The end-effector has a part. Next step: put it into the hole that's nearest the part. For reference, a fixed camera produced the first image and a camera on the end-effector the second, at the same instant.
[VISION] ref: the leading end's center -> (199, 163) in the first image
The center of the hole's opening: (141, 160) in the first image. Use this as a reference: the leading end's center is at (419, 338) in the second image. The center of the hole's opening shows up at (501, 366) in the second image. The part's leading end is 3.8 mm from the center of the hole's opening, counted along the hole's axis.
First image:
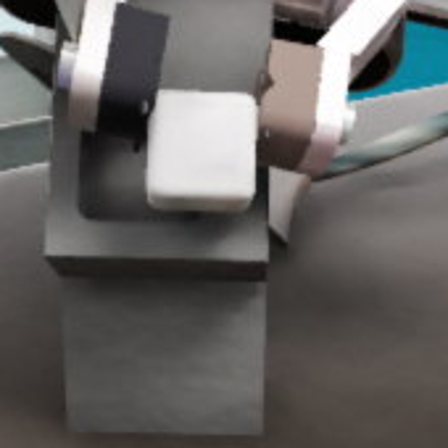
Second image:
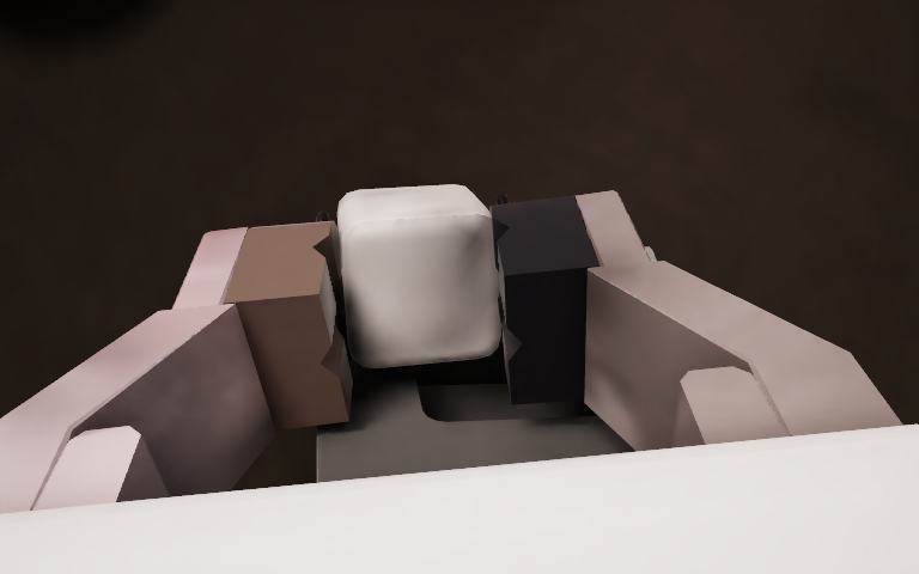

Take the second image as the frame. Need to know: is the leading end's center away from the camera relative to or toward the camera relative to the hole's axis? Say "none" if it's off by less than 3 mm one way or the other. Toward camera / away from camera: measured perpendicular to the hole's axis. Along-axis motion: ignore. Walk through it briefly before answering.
The second image: leading end at (419, 338), hole at (501, 366)
The first image: leading end at (199, 163), hole at (141, 160)
Let g be the gap along the axis, d the offset away from the second image's camera, and s the offset to the right in the second image
s ≈ -11.1 mm
In the second image it looks 2.3 mm out along the axis: 0.86 g + 0.52 d + 0.03 s = 2.3
In the first image it looks -3.5 mm out along the axis: 0.31 g - 0.81 d + 0.5 s = -3.5
Solving: g = 3.7 mm, d = -1.1 mm
So: none

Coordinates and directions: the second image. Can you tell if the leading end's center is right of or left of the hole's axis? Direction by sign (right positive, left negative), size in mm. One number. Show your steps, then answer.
Leading end at (419, 338), hole at (501, 366)
Gap along the axis ≈ 3.8 mm
Pushed straight in, it lands at (417, 363)
Its miss has a component of 83.6 px left
Scale that way ≈ 7.51 px/mm
Offset = 83.6 / 7.51 = 11.1 mm
So: -11.1

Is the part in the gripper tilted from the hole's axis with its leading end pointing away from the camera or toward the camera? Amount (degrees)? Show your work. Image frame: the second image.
Leading end at (419, 338)
10 mm back along its center line: (416, 265)
If it were straight, that would be at (423, 269)
The difference has a component of 3.2 px away from the camera
At about 3.31 px/mm, that's 3.2 / 3.31 = 1.0 mm
Its back end leans asin(1.0 / 10) = 6° that way, so its leading end points toward the camera
So: 6 degrees toward

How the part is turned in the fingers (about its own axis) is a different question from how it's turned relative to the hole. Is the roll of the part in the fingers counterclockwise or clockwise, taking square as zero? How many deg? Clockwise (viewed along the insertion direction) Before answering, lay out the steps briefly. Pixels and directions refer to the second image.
Across its leading end, its midline runs from (350, 344) to (486, 332)
Square in the fingers, that would run from (350, 340) to (487, 336)
So it's rolled about 8° counterclockwise
So: 8 degrees counterclockwise

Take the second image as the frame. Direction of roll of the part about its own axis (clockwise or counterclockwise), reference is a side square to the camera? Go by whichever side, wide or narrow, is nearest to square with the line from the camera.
counterclockwise

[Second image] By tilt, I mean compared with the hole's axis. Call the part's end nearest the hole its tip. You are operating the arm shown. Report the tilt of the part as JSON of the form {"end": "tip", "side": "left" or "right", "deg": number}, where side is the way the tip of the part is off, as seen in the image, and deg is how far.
{"end": "tip", "side": "right", "deg": 6}
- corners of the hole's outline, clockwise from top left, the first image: (82, 99), (206, 102), (202, 222), (76, 219)
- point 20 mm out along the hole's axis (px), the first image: (130, 125)
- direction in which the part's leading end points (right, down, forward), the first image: [-0.09, 0.04, 1.00]
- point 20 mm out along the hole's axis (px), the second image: (517, 227)
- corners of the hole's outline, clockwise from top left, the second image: (403, 325), (560, 323), (615, 415), (425, 422)
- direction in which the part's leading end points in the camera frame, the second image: [0.02, 0.94, 0.34]
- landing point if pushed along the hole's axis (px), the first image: (200, 168)
